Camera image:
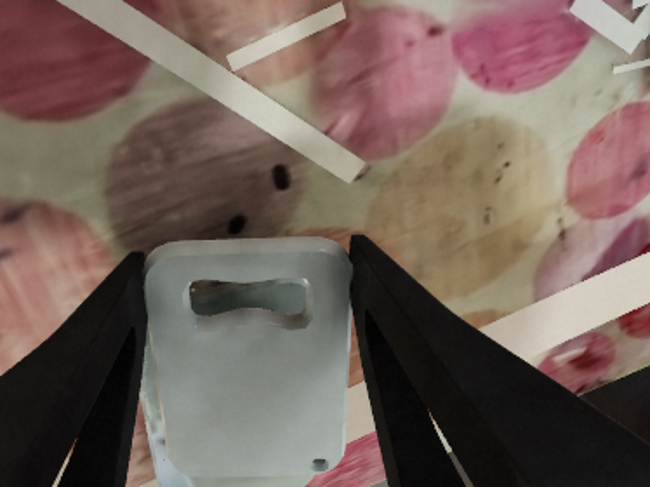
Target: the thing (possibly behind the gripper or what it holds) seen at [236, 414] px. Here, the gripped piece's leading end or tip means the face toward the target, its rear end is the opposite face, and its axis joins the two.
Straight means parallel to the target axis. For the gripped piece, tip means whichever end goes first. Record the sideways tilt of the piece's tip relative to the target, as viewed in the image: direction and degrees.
Right, 14°

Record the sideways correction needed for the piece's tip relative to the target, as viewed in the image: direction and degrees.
Left, 14°

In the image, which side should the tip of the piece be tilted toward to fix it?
Left

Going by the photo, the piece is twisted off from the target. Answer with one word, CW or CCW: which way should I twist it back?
CCW

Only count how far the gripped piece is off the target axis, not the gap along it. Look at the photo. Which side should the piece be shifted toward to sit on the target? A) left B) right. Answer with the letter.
A

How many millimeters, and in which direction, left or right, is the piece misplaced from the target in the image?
7 mm, right

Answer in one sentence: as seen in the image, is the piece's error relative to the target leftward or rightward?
Its error is rightward.

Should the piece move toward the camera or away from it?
away

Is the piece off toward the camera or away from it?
toward

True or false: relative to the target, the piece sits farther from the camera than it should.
False
